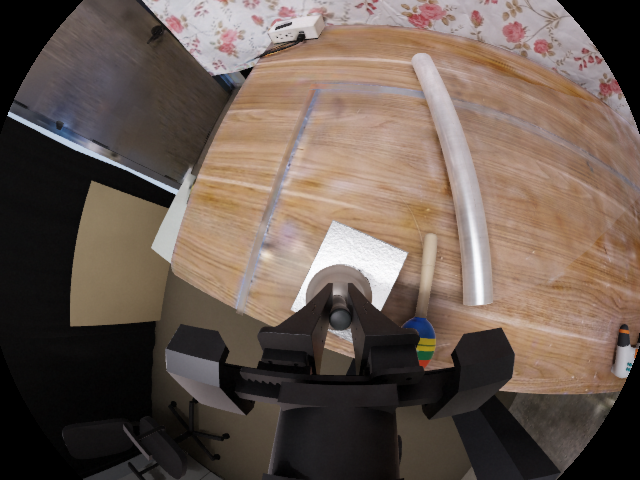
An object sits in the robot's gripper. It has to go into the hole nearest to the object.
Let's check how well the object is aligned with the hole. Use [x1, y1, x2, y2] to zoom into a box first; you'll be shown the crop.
[250, 230, 410, 390]
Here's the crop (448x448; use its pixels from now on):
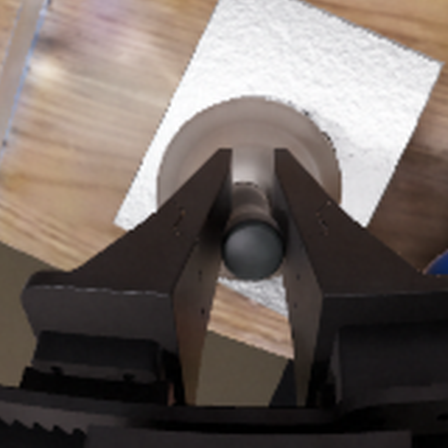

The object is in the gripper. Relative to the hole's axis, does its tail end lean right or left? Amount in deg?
12° right

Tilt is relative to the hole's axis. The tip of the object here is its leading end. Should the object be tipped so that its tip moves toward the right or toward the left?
Its tip should move toward the right.

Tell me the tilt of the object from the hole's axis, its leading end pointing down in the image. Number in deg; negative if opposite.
-1

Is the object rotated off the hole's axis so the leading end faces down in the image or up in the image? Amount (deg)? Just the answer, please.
1° up

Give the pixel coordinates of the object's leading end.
[248, 190]

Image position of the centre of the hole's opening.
[255, 178]

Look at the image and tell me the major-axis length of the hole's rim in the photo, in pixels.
167

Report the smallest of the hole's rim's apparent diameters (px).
164

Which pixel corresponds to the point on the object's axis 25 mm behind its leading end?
[249, 197]

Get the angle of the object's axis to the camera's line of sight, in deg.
6

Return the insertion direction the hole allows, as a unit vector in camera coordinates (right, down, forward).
[0.27, 0.16, 0.95]

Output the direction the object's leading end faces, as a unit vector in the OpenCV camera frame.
[0.08, 0.15, 0.99]

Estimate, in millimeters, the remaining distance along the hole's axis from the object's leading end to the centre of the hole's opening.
Unclear when looking along the axis: roughly 20 to 51 mm. A look from the side would help.

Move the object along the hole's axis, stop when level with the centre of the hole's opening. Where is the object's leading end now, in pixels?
[262, 184]

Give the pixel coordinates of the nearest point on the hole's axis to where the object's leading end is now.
[240, 183]
